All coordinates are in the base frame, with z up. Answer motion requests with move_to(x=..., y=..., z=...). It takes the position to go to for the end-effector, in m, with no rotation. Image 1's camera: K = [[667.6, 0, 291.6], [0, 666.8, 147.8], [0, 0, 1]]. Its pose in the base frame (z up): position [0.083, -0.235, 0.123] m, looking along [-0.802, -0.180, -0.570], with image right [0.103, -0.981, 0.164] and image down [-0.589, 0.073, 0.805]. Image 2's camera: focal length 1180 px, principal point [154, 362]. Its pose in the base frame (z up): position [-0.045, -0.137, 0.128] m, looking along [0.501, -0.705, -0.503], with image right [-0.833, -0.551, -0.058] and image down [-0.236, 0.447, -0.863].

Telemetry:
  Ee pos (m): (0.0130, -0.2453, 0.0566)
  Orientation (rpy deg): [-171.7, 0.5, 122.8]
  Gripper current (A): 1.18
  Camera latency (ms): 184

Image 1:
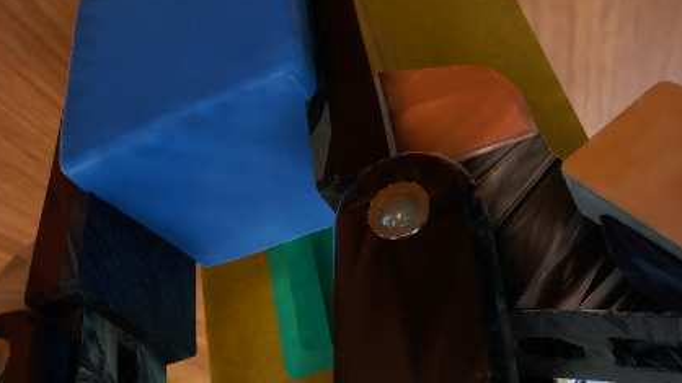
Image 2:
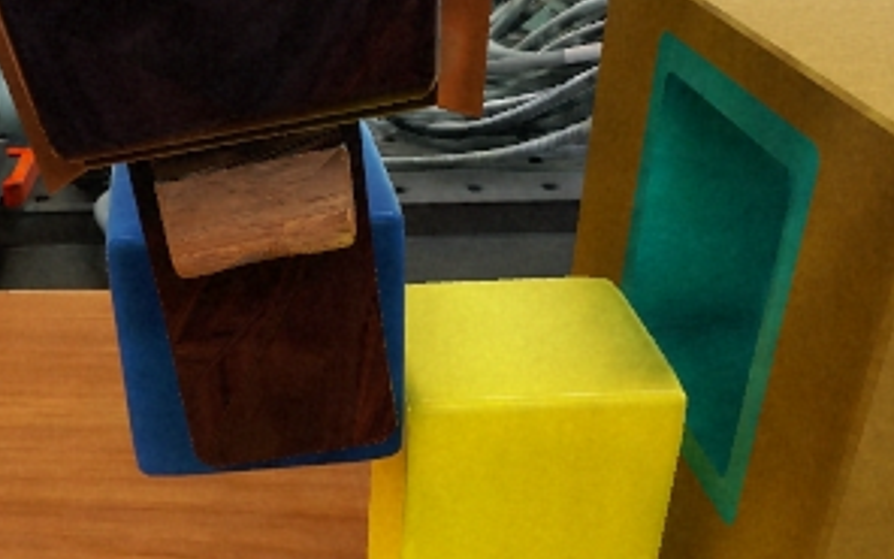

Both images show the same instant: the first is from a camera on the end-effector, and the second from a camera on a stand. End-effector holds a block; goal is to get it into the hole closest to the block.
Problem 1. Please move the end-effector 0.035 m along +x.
move_to(x=0.0480, y=-0.2453, z=0.0566)

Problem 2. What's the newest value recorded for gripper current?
1.18 A

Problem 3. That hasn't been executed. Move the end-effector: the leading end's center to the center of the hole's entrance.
move_to(x=-0.0166, y=-0.2641, z=0.0566)
